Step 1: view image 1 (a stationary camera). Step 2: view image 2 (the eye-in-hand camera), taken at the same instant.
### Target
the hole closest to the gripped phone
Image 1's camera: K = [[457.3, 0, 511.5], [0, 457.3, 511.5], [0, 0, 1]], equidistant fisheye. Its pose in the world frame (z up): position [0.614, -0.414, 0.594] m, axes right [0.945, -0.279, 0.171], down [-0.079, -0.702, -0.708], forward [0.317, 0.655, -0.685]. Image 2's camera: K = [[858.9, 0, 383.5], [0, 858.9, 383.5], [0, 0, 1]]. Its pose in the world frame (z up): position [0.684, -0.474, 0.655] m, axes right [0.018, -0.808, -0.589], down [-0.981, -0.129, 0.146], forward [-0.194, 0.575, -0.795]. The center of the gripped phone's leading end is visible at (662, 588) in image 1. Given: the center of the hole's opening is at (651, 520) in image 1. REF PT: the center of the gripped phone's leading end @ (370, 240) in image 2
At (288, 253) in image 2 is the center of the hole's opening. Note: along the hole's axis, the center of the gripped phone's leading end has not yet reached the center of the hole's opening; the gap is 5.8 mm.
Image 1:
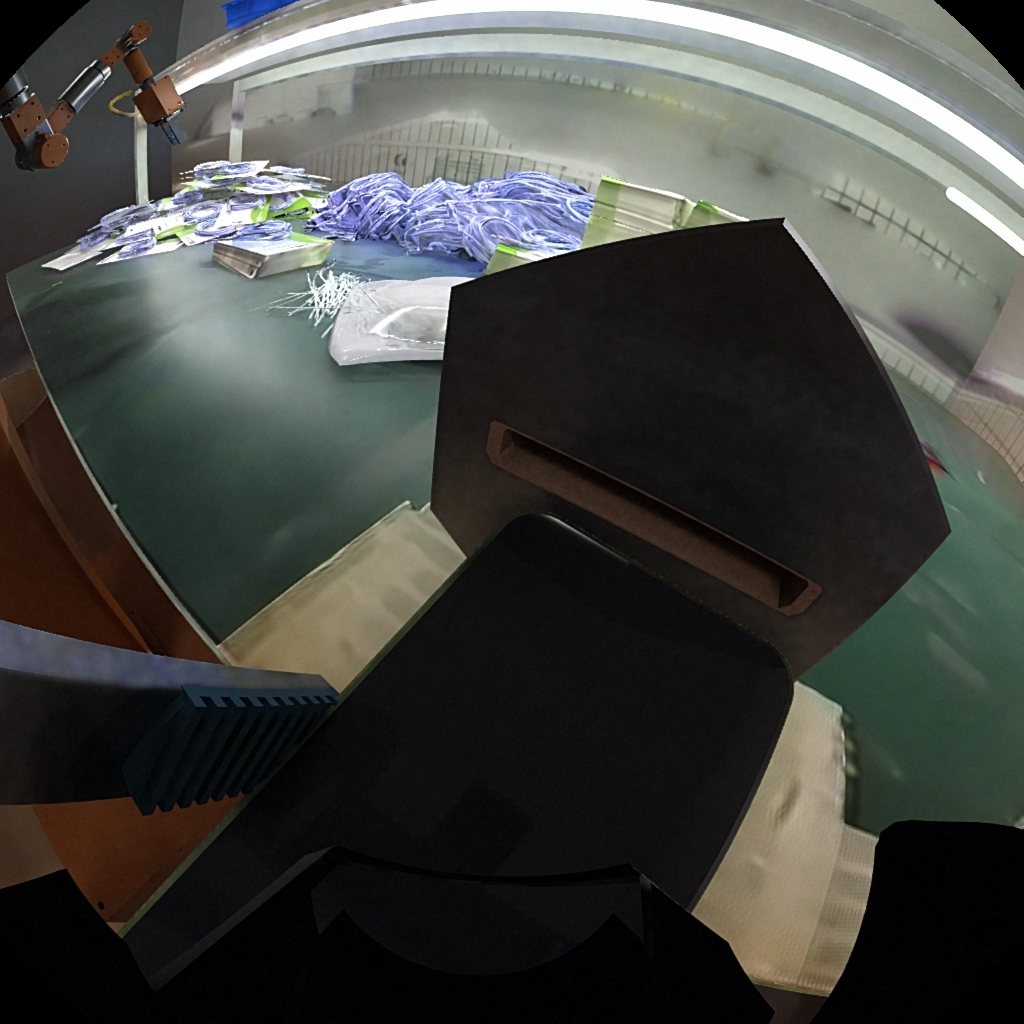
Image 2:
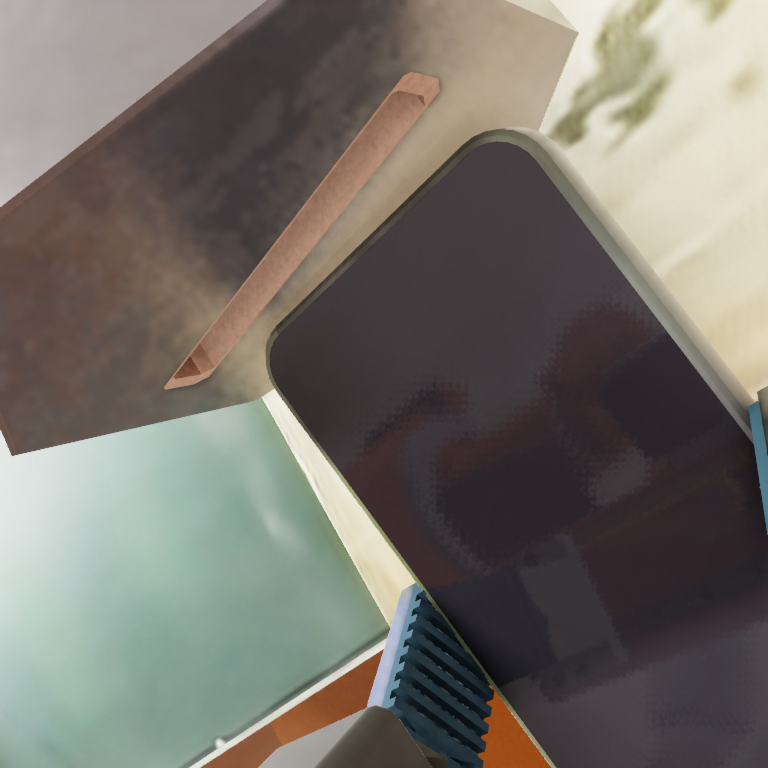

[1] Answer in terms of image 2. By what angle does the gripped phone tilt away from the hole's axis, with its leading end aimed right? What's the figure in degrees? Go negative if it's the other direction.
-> -1
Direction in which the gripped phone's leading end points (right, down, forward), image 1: [0.59, -0.63, 0.52]
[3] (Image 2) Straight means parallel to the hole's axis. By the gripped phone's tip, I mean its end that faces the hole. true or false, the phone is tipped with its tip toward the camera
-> true
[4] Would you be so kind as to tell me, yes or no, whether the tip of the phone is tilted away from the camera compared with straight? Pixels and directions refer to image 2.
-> No
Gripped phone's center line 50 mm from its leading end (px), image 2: (521, 443)
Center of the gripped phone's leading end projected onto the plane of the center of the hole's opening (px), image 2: (354, 218)
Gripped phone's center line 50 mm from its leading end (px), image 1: (544, 771)
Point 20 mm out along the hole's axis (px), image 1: (625, 577)
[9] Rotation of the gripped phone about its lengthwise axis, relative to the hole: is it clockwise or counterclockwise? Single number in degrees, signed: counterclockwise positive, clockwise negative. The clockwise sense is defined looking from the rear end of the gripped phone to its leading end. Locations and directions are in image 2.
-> 1
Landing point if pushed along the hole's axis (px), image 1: (668, 572)
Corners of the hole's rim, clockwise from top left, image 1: (504, 427), (811, 583), (784, 611), (497, 463)
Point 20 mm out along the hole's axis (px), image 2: (343, 332)
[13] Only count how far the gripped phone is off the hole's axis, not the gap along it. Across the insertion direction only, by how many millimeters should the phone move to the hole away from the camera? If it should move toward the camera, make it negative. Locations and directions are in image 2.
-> -4.9 mm
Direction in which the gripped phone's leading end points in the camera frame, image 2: [-0.59, -0.80, 0.05]
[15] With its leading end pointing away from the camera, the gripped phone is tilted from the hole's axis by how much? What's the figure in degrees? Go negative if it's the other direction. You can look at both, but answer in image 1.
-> -10
